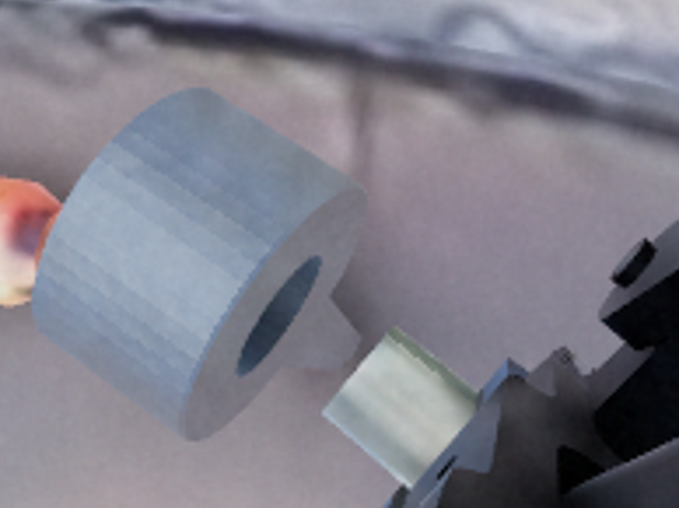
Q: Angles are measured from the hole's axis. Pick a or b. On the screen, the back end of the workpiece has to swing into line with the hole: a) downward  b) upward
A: b
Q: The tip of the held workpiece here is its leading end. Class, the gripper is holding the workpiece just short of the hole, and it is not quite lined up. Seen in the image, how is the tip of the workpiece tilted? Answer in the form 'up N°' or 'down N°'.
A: up 5°
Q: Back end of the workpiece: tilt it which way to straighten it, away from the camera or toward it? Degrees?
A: Toward the camera, 8°
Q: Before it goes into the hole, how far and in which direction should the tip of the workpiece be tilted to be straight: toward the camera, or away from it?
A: 8° away from the camera
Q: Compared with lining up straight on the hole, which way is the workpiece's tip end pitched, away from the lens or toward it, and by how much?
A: Toward the lens, 8°
